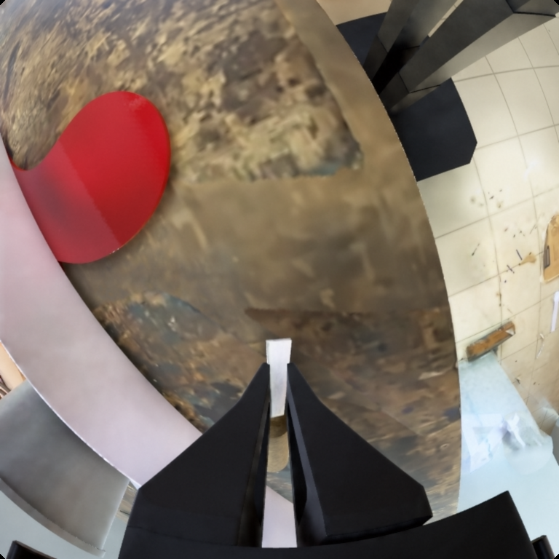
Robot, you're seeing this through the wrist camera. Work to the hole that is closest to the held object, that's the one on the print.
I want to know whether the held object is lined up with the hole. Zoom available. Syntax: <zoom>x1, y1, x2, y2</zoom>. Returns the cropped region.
<zoom>230, 350, 330, 450</zoom>
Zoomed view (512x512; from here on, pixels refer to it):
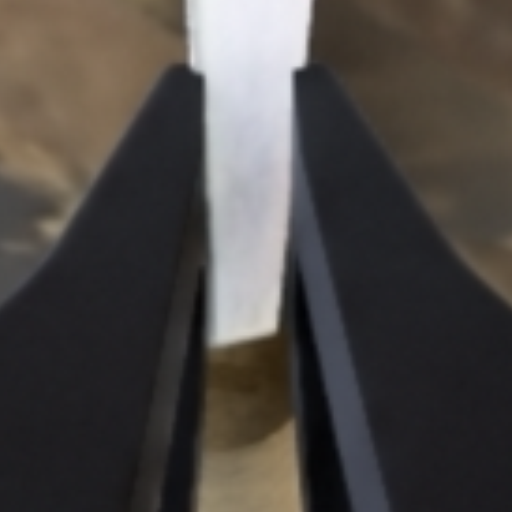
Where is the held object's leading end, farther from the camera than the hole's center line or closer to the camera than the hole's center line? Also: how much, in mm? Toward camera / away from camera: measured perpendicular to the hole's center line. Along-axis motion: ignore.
0 mm
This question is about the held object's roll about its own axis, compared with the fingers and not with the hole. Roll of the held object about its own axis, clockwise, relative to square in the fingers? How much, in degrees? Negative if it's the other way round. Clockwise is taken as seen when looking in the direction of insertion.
-8
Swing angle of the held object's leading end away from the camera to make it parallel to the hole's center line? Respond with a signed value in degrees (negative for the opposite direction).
+12
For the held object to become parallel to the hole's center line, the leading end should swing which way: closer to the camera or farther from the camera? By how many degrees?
12 degrees farther
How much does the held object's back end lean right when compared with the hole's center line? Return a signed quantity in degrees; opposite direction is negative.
+1
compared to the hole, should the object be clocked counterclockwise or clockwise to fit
clockwise
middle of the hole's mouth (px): (212, 375)
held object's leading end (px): (239, 337)
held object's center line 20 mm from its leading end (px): (243, 148)
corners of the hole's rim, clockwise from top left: (168, 355), (263, 368), (258, 395), (161, 381)
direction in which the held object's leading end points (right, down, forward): [-0.02, 0.98, 0.20]
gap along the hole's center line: 5 mm
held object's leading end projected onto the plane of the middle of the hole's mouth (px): (239, 373)
